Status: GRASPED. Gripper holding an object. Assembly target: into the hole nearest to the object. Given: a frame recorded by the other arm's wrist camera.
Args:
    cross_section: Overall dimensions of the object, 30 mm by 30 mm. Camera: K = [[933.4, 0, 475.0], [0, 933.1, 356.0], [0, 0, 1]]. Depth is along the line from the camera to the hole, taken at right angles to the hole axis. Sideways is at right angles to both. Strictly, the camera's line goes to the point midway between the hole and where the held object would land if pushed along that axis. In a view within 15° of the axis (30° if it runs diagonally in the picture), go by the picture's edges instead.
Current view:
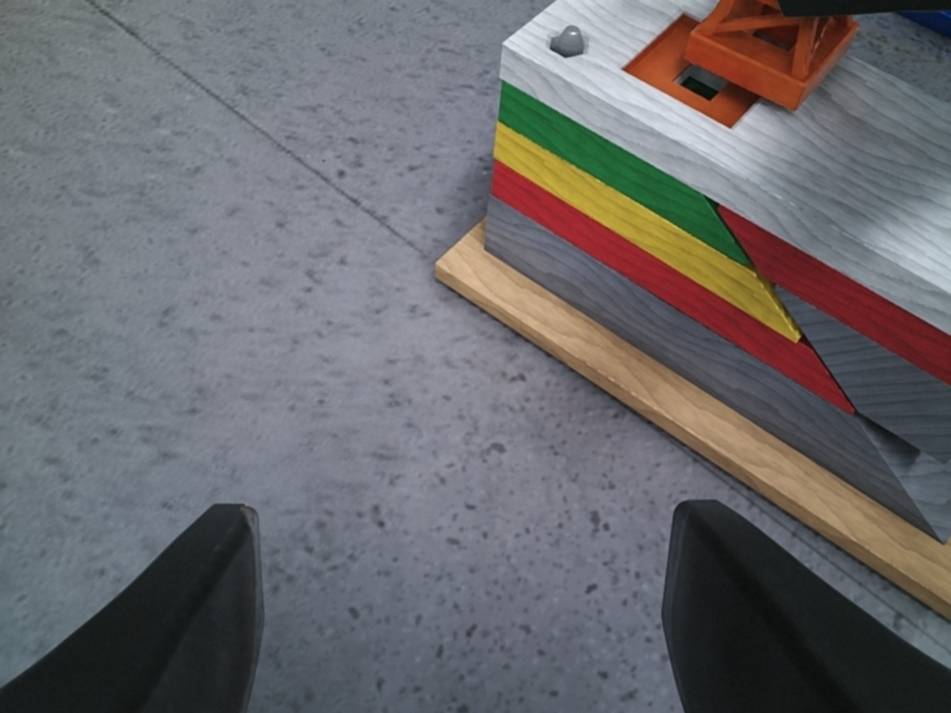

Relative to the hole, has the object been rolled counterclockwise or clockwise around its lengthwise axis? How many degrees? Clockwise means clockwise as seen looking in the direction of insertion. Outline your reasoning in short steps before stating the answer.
Across its leading end, its midline runs from [712, 31] to [822, 81]
Matched to the hole, that would run from [712, 30] to [821, 82]
So it's rolled about 1° counterclockwise
Answer: counterclockwise, 1 degree
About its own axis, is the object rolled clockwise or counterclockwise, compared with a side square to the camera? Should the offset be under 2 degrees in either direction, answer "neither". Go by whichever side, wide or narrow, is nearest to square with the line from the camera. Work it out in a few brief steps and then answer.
Across its leading end, its midline runs from [712, 31] to [822, 81]
Square to the camera, that would run from [706, 39] to [827, 72]
So it's rolled about 16° clockwise
Answer: clockwise
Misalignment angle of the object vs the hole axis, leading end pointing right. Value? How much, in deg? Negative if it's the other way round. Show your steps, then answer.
Leading end at [766, 55]
10 mm back along its center line: [778, 20]
If it were straight, that would be at [779, 21]
The difference has a component of 1.3 px left
At about 4.33 px/mm, that's 1.3 / 4.33 = 0.3 mm
Its upper end leans asin(0.3 / 10) = 2° that way, so its leading end points right
Answer: 2
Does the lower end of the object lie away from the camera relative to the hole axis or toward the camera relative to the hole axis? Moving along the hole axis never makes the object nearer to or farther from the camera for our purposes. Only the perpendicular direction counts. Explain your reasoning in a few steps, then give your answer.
Leading end at [766, 55], hole at [707, 63]
Gap along the axis ≈ 2.0 mm
Pushed straight in, it lands at [763, 62]
Its miss has a component of 16.9 px away from the camera
Scale that way ≈ 2.59 px/mm
Offset = 16.9 / 2.59 = 6.5 mm
Answer: away
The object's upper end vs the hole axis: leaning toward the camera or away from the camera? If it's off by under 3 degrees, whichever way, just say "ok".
ok
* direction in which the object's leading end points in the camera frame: [-0.03, 0.57, 0.82]
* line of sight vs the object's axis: 55 degrees
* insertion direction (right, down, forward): [-0.06, 0.55, 0.83]
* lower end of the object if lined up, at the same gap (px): [709, 56]
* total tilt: 2 degrees
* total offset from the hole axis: 14.3 mm
